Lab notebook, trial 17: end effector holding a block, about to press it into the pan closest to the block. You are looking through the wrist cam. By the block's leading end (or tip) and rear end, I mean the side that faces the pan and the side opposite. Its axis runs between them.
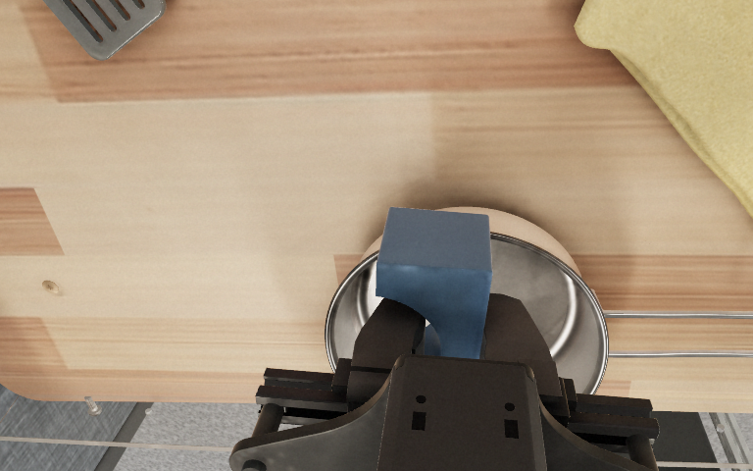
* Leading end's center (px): (432, 292)
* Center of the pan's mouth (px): (463, 353)
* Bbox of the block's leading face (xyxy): [384, 205, 490, 365]
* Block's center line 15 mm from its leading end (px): (429, 322)
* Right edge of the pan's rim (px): (600, 364)
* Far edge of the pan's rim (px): (454, 442)
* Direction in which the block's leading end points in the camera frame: [0.07, -0.60, 0.80]
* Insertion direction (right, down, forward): [0.09, -0.58, 0.81]
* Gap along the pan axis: 1.8 mm
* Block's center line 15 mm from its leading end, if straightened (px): (428, 321)
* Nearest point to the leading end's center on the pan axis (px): (463, 356)
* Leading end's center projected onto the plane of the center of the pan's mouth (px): (432, 289)

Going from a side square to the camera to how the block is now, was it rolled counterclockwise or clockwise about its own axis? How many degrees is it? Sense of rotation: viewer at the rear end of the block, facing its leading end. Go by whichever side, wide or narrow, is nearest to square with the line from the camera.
0°

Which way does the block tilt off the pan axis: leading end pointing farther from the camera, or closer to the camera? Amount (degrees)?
1° closer

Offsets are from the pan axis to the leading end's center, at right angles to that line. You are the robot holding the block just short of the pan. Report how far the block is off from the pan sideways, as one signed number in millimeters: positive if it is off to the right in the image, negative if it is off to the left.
-12.1 mm

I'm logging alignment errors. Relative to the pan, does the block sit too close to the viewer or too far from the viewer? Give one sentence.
It sits too close to the viewer.

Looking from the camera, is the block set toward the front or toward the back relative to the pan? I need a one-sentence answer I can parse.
It is set toward the front.

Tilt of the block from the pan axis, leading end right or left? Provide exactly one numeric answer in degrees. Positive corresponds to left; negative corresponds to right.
1
